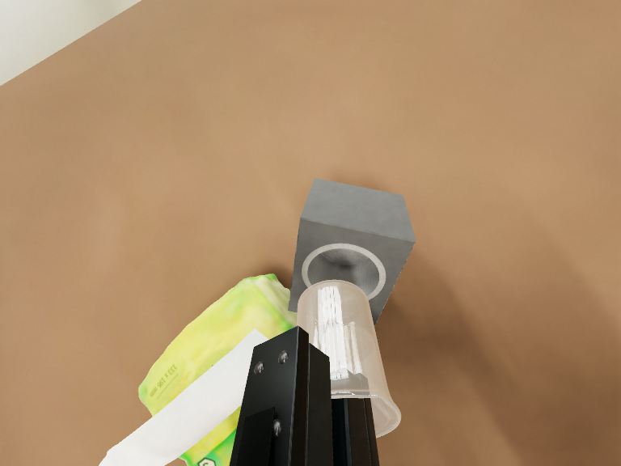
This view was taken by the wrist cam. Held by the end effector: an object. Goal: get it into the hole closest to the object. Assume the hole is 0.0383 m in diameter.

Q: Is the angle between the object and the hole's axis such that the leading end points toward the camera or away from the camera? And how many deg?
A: 0°

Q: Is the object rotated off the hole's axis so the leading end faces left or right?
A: left

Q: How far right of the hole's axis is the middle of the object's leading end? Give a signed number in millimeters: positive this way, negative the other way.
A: -3.8

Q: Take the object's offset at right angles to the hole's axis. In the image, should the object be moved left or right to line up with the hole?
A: Right

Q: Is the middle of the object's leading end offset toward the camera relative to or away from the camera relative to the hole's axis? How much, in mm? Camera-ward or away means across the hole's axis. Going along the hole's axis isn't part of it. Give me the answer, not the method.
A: away, 0.9 mm

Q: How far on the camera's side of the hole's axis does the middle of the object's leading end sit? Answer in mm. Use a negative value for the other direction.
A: -0.9

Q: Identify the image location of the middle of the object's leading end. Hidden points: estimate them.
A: (332, 301)

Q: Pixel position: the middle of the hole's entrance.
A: (342, 276)

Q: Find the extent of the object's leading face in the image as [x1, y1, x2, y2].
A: [299, 277, 365, 321]

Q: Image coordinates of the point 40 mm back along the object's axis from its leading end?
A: (339, 388)

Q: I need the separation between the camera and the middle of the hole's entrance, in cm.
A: 14.2 cm

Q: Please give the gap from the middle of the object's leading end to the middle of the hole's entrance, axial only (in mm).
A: 16.6 mm

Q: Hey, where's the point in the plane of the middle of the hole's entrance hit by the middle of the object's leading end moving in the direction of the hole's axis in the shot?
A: (335, 277)
